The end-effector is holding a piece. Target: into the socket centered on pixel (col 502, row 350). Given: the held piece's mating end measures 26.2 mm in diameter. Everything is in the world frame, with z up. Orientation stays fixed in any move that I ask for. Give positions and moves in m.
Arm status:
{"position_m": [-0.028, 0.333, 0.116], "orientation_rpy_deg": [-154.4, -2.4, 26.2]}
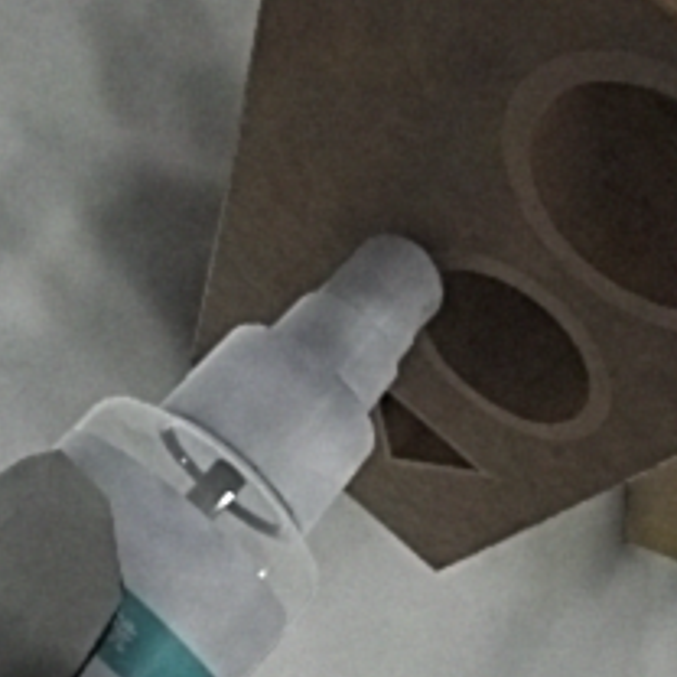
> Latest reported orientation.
[-154.4, -2.4, 26.2]
